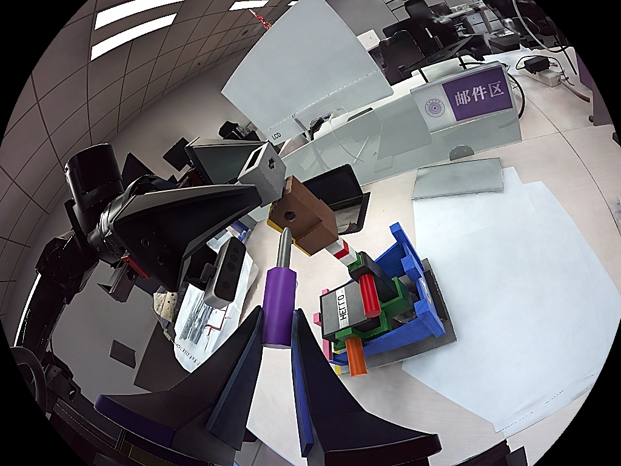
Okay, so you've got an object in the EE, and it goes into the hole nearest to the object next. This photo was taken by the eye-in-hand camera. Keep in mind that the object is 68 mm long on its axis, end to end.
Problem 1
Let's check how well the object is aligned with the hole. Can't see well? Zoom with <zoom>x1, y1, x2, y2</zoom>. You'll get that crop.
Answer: <zoom>230, 180, 340, 290</zoom>
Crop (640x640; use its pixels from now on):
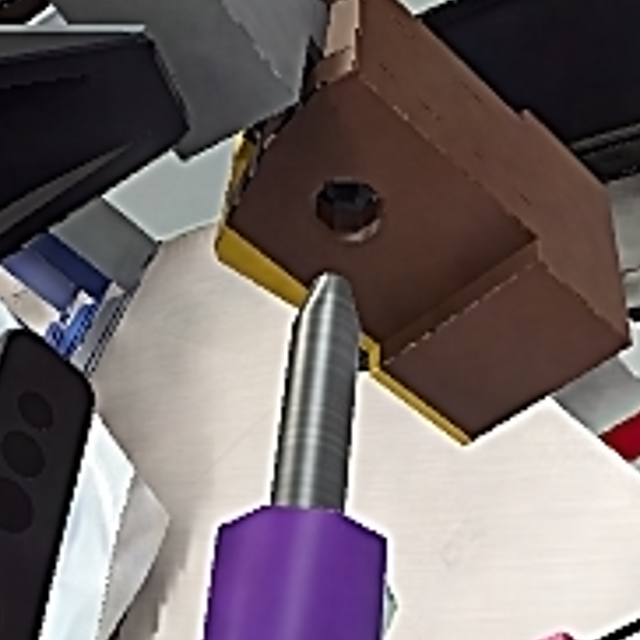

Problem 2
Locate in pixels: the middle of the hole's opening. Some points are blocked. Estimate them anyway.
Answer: [346, 210]

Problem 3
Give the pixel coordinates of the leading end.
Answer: [331, 283]

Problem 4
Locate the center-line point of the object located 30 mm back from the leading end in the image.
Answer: [303, 545]

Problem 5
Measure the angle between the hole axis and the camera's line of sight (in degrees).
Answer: 38°

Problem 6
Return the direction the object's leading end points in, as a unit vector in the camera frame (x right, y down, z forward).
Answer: [0.02, -0.79, 0.61]

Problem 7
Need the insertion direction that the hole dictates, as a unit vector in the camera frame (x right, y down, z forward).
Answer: [-0.02, -0.67, 0.74]

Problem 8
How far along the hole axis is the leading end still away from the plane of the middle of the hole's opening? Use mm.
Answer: 18.1 mm

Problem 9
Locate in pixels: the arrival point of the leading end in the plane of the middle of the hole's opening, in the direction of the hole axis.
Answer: [341, 178]

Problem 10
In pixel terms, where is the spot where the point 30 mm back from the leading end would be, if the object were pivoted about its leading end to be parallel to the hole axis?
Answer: [312, 512]

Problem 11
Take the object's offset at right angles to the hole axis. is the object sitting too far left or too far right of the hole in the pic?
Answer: too far left

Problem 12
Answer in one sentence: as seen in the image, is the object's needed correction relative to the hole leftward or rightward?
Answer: Its needed correction is rightward.

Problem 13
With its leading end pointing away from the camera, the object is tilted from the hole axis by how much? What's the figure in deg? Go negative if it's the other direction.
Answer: -10

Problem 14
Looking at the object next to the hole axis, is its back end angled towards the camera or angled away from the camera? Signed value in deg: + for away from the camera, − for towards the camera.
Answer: +10

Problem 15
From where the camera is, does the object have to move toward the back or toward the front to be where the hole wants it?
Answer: back

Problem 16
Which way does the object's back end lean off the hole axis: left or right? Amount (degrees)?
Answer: Left, 1°
